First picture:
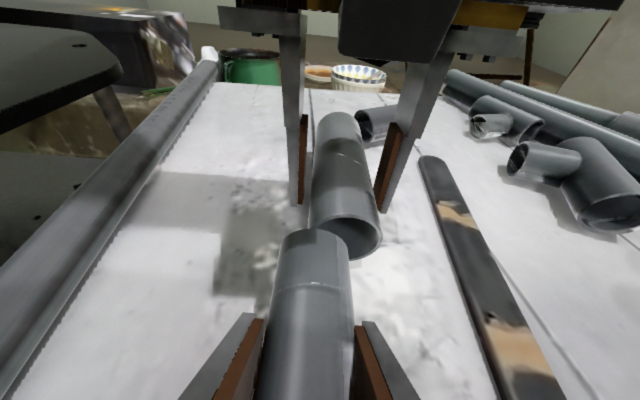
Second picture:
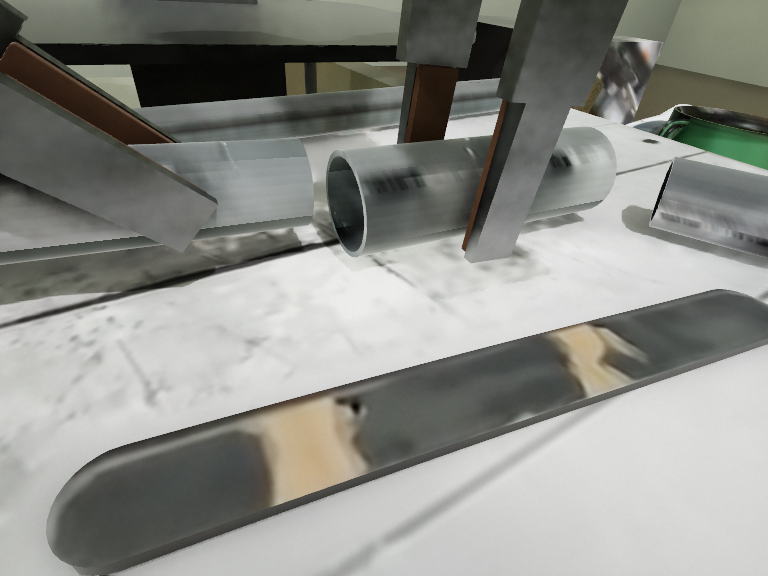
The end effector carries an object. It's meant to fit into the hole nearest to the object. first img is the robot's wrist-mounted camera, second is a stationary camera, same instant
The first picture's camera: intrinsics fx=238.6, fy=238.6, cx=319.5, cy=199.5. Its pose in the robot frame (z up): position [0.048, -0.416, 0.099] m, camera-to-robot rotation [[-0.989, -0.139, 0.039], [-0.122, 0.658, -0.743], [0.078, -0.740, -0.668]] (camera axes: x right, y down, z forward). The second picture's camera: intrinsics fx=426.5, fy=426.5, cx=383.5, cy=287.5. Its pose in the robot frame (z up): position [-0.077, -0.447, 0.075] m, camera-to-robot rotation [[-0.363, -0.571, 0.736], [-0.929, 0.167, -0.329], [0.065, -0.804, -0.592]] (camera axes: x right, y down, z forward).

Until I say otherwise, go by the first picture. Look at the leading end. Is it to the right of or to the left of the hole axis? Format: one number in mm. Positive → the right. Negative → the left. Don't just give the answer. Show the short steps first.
Leading end at (313, 252), hole at (344, 239)
Gap along the axis ≈ 9.9 mm
Pushed straight in, it lands at (315, 232)
Its miss has a component of 29.3 px to the left
Scale that way ≈ 2.31 px/mm
Offset = 29.3 / 2.31 = 12.7 mm
So: -12.7

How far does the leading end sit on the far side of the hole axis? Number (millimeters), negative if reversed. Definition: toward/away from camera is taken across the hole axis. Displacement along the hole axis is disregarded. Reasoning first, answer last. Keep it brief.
The first picture: leading end at (313, 252), hole at (344, 239)
The second picture: leading end at (300, 183), hole at (345, 205)
Let g be the gap along the axis, d the offset away from the first picture's camera, and s the offset to the right in the first picture
s ≈ -12.7 mm
In the first picture it looks 4.4 mm out along the axis: 0.79 g + 0.61 d + 0.05 s = 4.4
In the second picture it looks -9.1 mm across the axis (down is positive): 0.93 d + 0.37 s = -9.1
Solving: g = 10.0 mm, d = -4.7 mm
So: -4.7

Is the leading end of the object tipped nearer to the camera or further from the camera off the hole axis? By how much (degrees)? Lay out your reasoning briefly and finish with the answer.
If it were straight, the object would be seen about 55° from end-on
It's seen about 52° from end-on
Its back end leans 55 - 52 = 3° nearer to the camera, so its leading end points further from the camera
So: further, 3 degrees
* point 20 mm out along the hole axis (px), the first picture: (346, 282)
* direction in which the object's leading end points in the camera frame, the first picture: [0.04, -0.64, 0.77]
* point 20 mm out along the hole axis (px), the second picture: (282, 216)
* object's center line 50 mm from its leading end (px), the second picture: (119, 197)
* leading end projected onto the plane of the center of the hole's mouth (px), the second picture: (330, 178)
